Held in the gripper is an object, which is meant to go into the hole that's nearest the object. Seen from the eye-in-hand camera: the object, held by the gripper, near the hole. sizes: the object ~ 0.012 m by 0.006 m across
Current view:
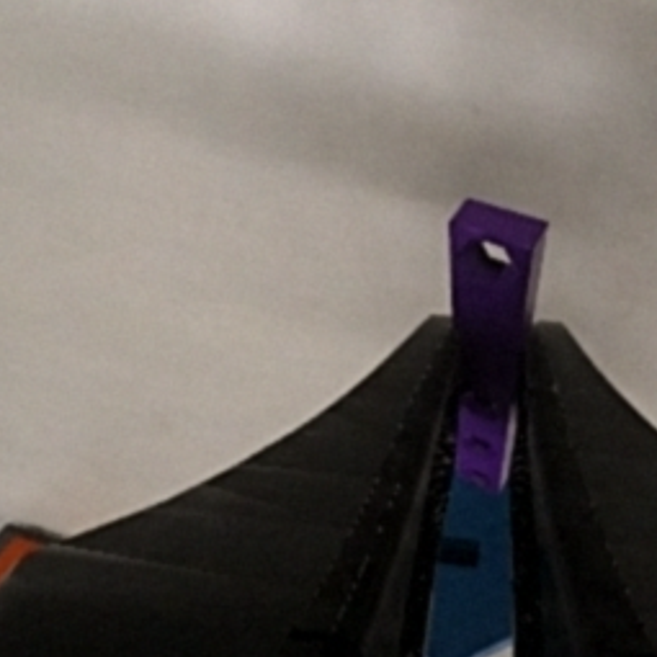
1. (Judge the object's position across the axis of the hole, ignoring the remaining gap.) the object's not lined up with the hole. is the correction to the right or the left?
to the left

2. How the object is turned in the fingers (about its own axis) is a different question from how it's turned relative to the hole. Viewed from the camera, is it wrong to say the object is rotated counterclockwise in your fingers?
Yes

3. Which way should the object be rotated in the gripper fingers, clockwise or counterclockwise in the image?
Counterclockwise

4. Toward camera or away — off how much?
9 mm away from the camera.

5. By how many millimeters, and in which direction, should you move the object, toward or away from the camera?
9 mm toward the camera

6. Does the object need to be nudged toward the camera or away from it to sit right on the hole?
Toward it

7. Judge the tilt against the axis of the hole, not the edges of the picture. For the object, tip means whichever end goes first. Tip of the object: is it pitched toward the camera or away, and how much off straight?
Away, 2°

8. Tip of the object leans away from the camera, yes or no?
Yes

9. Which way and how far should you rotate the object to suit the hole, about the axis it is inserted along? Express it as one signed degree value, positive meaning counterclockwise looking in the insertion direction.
+20°
